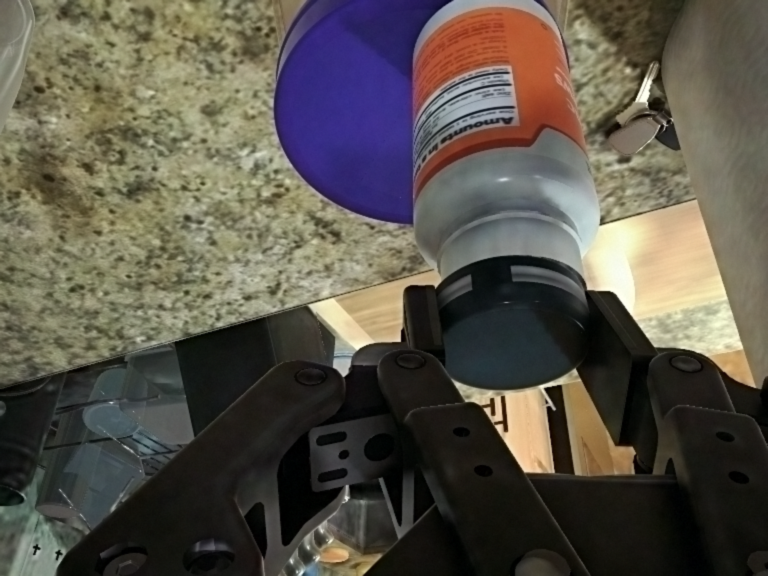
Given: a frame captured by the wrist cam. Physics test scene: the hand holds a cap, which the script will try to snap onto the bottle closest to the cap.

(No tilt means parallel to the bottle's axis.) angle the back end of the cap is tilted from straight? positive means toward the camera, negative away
+2°
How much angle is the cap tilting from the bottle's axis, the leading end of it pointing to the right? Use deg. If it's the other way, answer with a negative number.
-1
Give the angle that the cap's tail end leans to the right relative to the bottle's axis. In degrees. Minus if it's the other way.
1
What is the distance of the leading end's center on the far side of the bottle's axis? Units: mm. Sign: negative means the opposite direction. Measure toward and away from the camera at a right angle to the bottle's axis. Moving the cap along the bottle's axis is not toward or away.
0
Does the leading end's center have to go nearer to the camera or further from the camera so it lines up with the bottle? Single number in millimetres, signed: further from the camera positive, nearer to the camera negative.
0
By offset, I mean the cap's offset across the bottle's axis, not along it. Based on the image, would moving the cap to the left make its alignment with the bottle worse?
Yes
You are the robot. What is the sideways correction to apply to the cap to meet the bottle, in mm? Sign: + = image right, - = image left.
+2 mm
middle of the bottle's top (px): (513, 300)
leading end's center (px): (505, 305)
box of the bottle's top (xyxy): [441, 255, 588, 339]
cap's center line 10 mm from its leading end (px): (509, 338)
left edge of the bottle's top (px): (441, 307)
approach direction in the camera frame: [0.02, -0.80, 0.59]
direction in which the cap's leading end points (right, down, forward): [0.01, -0.78, 0.63]
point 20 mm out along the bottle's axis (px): (521, 369)
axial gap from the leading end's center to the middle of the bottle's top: 2 mm
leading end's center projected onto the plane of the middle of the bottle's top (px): (504, 300)
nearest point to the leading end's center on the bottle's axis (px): (514, 305)
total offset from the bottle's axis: 2 mm
